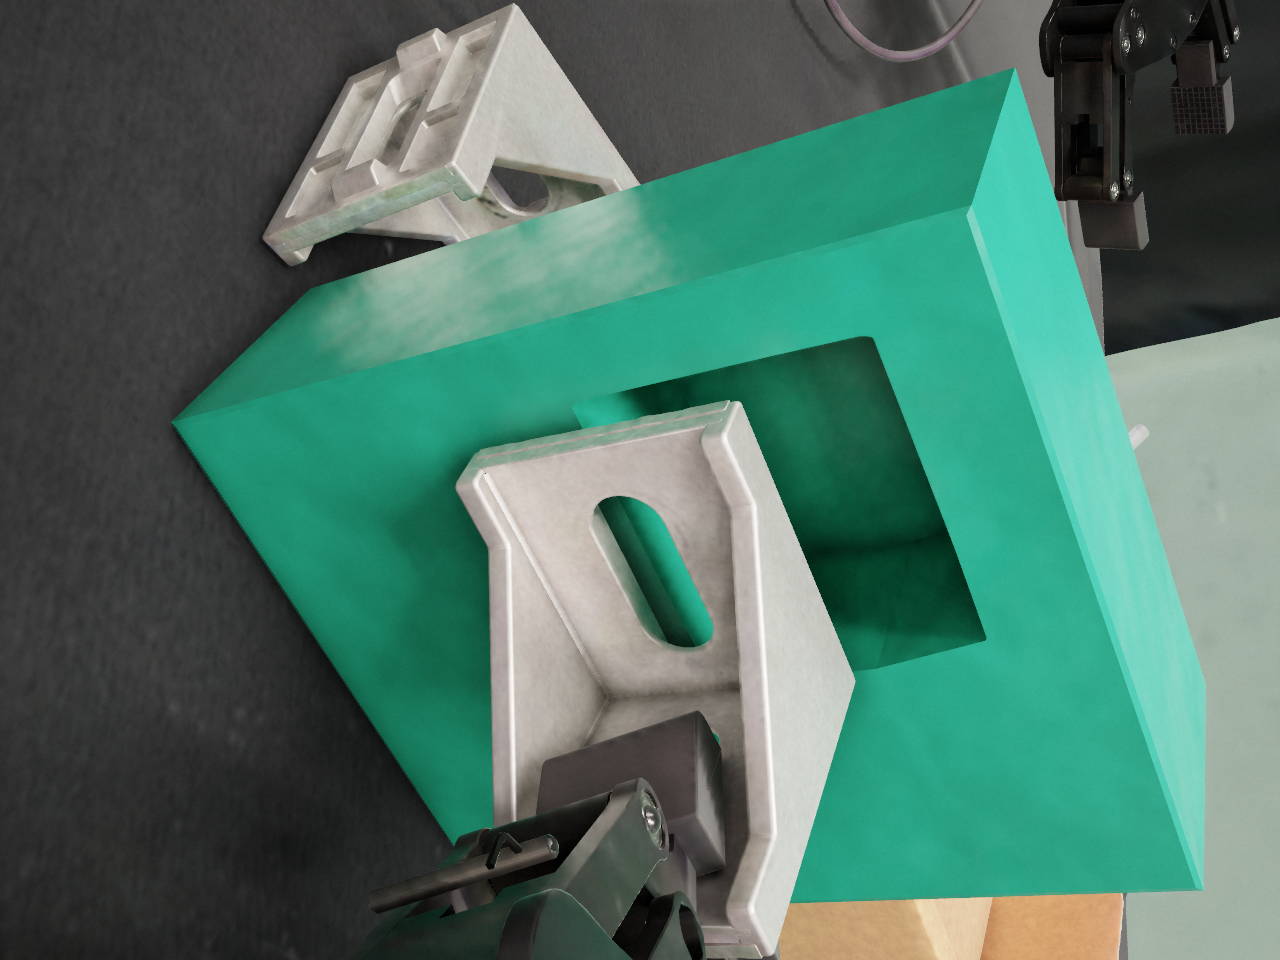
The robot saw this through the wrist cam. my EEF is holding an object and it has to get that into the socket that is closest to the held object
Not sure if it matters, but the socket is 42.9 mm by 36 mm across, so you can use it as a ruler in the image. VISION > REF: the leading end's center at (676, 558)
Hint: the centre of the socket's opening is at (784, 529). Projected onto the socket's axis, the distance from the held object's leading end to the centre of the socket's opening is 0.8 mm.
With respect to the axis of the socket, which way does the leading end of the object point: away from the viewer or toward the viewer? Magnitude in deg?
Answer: 1 degree toward
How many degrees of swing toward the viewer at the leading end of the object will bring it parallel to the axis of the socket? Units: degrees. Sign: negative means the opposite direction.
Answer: -1
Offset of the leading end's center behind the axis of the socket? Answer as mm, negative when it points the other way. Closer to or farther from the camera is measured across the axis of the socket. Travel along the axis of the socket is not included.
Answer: 9.9
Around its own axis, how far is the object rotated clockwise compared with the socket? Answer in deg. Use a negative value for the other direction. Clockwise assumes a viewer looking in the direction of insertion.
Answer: 0
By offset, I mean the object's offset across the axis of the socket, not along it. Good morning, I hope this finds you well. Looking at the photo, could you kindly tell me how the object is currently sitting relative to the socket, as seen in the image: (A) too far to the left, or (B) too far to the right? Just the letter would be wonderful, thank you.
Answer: A
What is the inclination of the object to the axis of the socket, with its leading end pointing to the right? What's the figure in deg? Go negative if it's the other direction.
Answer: 1
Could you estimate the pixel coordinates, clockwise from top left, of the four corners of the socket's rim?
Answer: (569, 403), (871, 332), (996, 654), (714, 687)
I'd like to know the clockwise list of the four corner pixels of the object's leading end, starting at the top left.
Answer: (585, 438), (645, 426), (761, 670), (704, 675)
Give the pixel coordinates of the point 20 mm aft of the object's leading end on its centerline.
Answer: (617, 672)
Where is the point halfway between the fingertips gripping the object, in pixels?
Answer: (662, 791)
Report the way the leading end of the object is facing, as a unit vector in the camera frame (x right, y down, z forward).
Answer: [0.33, -0.57, 0.75]
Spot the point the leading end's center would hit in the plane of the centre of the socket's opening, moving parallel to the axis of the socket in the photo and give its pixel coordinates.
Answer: (678, 554)
